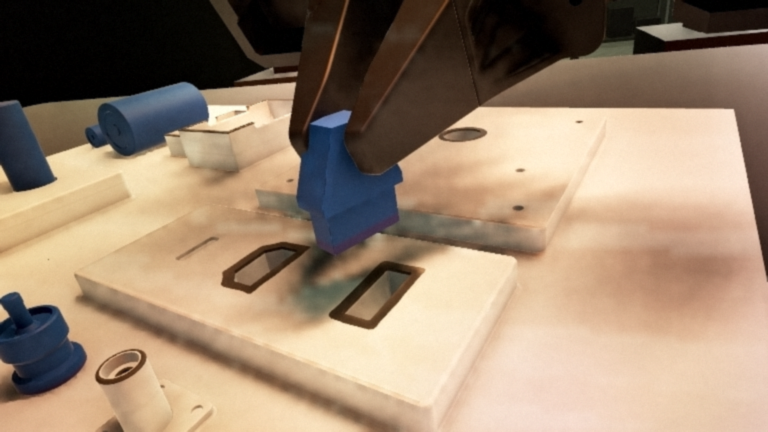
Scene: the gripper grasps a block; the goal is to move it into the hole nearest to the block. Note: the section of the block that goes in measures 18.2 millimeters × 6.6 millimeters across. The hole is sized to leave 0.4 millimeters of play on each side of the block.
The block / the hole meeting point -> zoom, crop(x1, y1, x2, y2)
crop(230, 40, 550, 360)
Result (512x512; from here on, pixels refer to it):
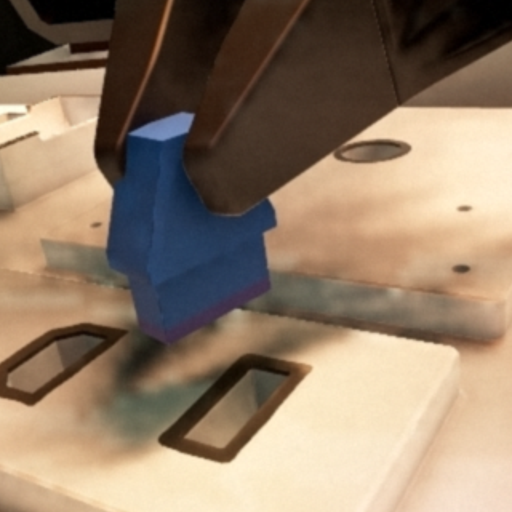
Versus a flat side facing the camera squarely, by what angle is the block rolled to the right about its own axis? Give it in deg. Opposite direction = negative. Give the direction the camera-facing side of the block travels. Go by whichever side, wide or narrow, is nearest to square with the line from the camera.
+34
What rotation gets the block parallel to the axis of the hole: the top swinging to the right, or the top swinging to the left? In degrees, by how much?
right, 1 degree
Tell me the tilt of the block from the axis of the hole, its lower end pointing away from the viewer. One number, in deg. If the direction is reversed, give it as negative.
0
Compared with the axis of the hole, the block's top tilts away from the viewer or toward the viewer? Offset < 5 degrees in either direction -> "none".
none
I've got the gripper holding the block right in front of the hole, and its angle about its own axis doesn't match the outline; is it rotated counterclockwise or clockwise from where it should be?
It's rotated 17° clockwise from where it should be.
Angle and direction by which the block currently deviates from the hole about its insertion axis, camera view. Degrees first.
17° clockwise
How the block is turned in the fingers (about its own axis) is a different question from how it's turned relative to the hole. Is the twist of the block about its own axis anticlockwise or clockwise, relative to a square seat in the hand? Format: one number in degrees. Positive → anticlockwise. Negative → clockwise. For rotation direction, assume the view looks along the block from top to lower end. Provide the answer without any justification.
-20
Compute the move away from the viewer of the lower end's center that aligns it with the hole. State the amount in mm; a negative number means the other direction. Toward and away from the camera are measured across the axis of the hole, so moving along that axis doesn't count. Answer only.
-2
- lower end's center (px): (207, 309)
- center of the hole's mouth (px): (237, 402)
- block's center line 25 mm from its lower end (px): (173, 131)
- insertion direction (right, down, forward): [0.13, 0.89, 0.43]
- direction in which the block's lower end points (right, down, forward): [0.14, 0.89, 0.44]
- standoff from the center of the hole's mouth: 15 mm
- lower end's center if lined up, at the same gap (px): (223, 313)
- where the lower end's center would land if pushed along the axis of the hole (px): (222, 397)
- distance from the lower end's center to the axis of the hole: 3 mm
